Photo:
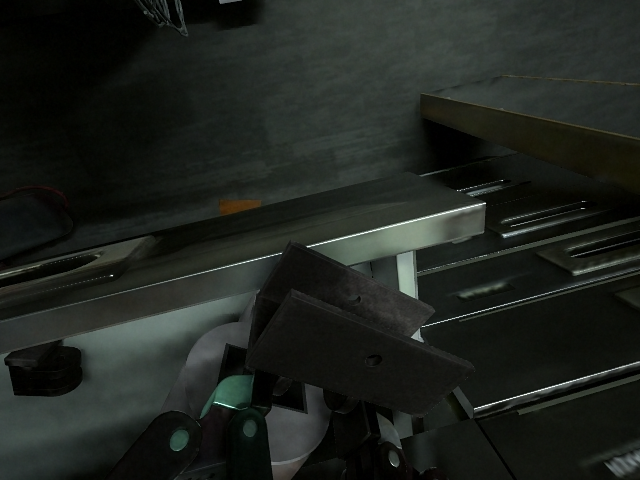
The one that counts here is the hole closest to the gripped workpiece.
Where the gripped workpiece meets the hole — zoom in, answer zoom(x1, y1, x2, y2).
zoom(110, 130, 460, 480)
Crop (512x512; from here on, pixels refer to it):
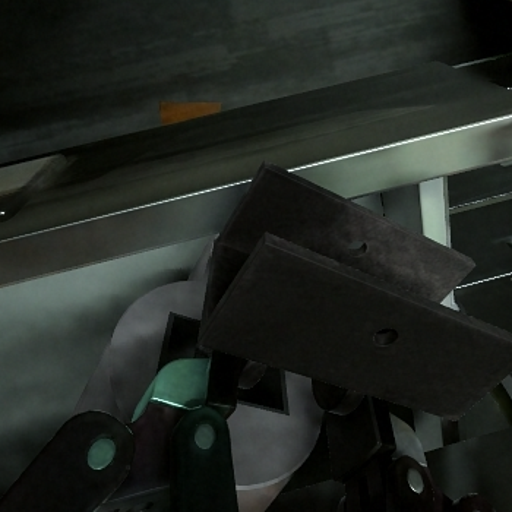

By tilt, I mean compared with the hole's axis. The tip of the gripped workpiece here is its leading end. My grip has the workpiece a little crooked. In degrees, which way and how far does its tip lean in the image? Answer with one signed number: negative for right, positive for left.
2.4°

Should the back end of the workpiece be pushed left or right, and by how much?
Left, 2.4°

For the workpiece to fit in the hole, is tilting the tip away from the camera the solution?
No

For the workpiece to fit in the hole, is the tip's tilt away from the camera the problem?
Yes

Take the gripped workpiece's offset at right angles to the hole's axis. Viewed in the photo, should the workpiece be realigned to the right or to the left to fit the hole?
Left

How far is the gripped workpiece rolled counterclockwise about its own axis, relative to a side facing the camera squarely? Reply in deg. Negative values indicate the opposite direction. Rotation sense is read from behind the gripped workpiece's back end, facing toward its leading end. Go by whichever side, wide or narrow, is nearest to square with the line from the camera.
35.5

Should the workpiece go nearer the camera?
No

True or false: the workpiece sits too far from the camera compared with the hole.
False
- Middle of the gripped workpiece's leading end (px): (276, 378)
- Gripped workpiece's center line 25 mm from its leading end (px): (319, 324)
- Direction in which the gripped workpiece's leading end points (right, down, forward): [-0.51, 0.79, 0.34]
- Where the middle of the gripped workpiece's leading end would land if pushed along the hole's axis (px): (247, 418)
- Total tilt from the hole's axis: 4.0°
